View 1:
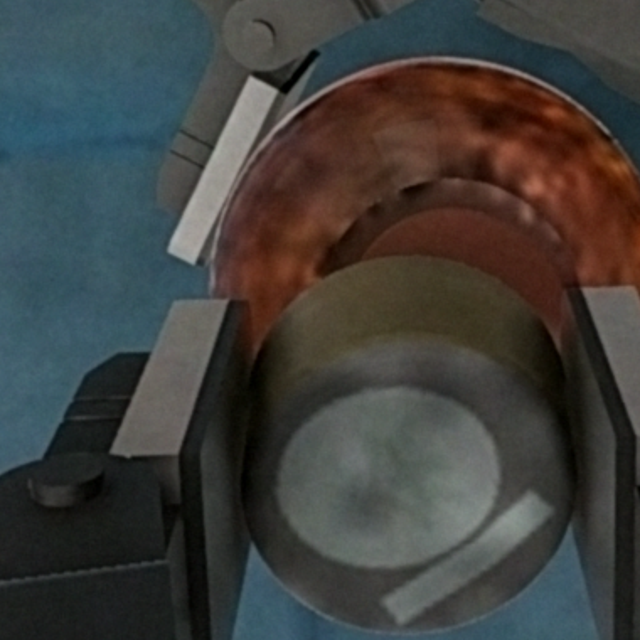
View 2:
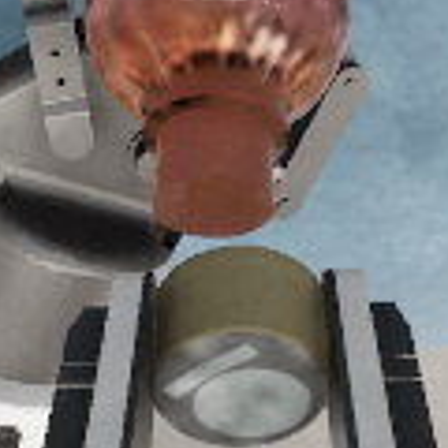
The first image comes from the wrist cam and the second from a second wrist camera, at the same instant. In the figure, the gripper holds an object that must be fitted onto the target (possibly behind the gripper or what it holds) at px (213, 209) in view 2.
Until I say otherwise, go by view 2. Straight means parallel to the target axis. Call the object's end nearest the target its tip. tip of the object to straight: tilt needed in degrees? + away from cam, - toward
-18.0°

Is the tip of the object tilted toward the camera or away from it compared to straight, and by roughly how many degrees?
Away from the camera, 18.0°

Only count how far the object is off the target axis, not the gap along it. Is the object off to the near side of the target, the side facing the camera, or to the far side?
near

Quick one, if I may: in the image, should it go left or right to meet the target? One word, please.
left

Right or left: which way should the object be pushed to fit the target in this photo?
It should be pushed to the left.
